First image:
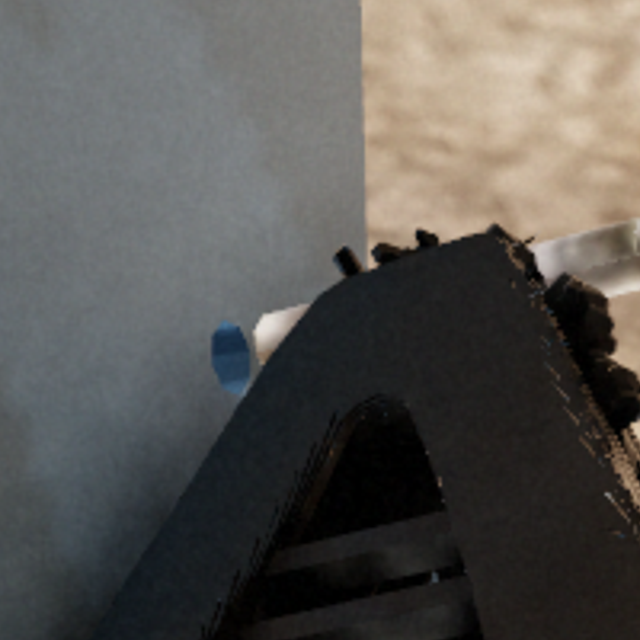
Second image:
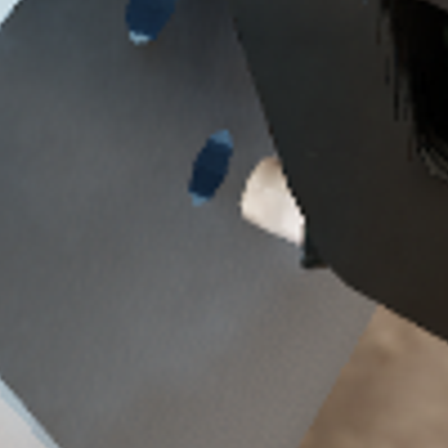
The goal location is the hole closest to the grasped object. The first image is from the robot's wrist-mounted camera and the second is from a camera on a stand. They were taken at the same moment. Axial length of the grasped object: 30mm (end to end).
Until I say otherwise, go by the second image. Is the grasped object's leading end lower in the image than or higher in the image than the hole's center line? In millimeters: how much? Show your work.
Leading end at [255, 185], hole at [211, 167]
Gap along the axis ≈ 3.3 mm
Pushed straight in, it lands at [213, 167]
Its miss has a component of 0.7 px toward the top of the picture
Scale that way ≈ 15.05 px/mm
Offset = 0.7 / 15.05 = 0.0 mm
So: 0.0 mm

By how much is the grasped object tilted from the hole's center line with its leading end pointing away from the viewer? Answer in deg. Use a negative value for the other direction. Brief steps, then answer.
If it were straight, the grasped object would be seen about 68° from end-on
It's seen about 71° from end-on
Its rear end leans 71 - 68 = 3° away from the viewer, so its leading end points toward the viewer
So: -3
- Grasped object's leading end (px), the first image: [268, 347]
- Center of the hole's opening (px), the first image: [231, 357]
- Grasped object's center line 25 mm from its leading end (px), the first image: [586, 266]
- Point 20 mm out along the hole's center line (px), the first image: [476, 315]
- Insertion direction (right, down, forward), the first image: [-0.87, 0.21, 0.45]
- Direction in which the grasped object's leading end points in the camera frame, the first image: [-0.87, 0.27, 0.41]
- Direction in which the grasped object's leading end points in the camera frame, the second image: [-0.86, -0.42, 0.30]
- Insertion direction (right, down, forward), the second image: [-0.85, -0.37, 0.37]
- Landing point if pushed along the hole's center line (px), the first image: [230, 353]

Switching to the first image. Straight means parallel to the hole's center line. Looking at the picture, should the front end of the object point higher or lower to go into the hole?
higher

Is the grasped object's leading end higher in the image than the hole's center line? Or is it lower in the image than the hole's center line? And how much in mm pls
Higher, 0.3 mm
